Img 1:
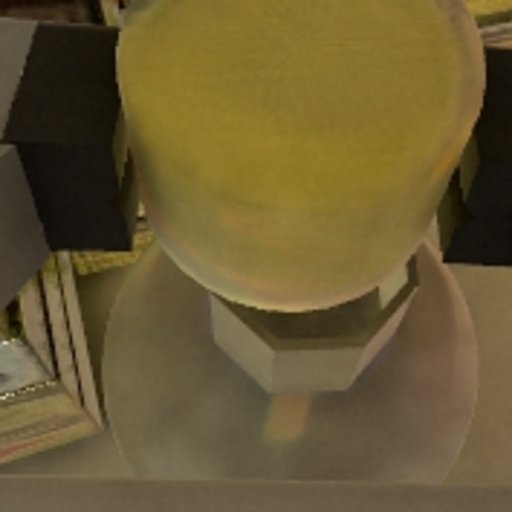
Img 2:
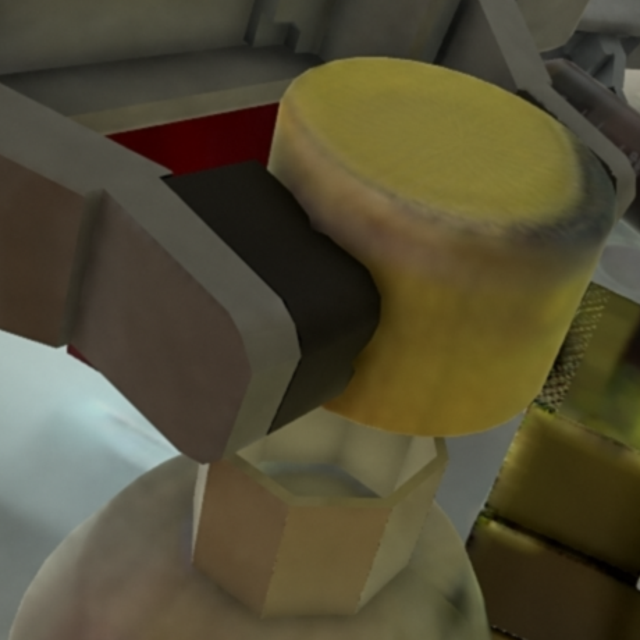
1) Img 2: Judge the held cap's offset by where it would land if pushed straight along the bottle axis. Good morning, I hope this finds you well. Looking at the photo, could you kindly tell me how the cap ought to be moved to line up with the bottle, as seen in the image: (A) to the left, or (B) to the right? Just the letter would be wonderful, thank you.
A

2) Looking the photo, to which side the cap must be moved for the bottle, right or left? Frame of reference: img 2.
Left

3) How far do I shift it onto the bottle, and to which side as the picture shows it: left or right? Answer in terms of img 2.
4.6 mm to the left

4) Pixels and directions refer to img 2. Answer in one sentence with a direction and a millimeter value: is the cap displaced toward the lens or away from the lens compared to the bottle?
It is displaced 1.5 mm away from the lens.

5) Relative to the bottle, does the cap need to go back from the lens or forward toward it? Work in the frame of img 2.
Forward toward the lens, 1.5 mm.
